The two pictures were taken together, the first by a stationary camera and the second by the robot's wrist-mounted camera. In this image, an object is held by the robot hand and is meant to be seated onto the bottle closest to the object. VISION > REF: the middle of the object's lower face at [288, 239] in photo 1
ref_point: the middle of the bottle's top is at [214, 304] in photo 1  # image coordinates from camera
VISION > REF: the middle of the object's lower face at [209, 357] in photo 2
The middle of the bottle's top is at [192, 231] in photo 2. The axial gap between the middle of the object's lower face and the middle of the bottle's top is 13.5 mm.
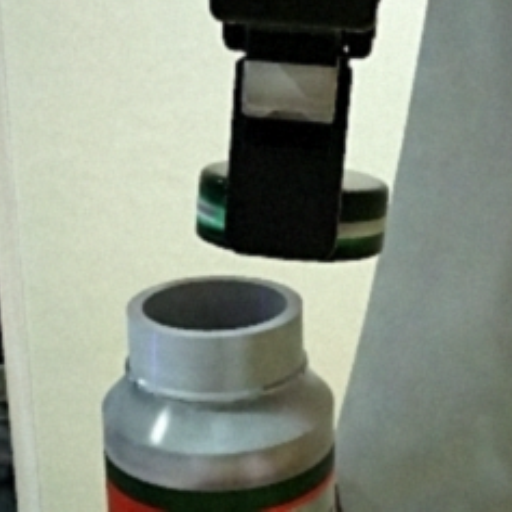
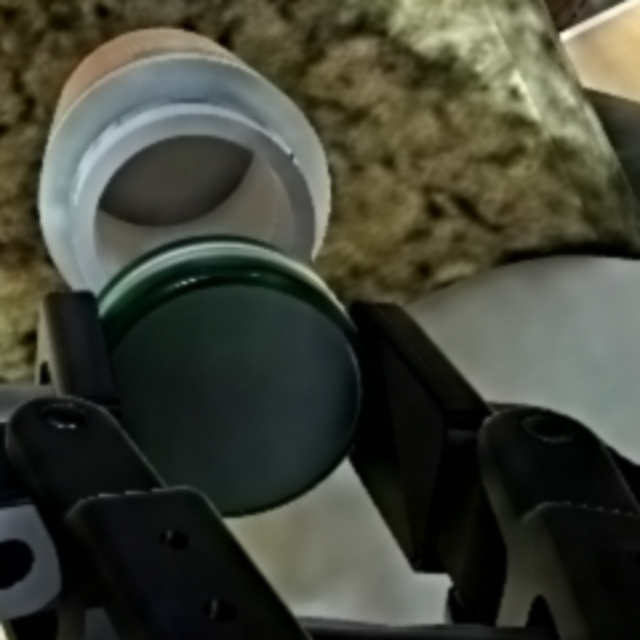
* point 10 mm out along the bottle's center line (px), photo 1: [212, 259]
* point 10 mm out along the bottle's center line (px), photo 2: [198, 247]
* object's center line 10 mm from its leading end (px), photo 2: [222, 389]
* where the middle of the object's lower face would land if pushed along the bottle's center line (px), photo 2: [201, 327]
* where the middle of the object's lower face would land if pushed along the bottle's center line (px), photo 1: [289, 300]

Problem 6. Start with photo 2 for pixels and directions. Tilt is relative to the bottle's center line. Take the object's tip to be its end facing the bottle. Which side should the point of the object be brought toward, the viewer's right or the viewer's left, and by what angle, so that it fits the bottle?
The viewer's right, 3°

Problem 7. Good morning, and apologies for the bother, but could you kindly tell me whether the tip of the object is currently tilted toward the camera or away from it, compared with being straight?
Toward

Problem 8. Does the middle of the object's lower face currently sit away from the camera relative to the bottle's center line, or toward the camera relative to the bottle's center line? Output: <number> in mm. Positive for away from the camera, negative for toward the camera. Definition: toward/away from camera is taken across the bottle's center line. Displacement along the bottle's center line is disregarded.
15.8

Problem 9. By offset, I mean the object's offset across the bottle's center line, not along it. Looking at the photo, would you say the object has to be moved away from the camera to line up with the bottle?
No

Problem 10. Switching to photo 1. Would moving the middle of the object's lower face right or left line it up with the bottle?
left

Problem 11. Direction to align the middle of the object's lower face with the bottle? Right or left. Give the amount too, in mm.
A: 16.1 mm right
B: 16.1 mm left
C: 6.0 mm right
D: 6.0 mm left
B
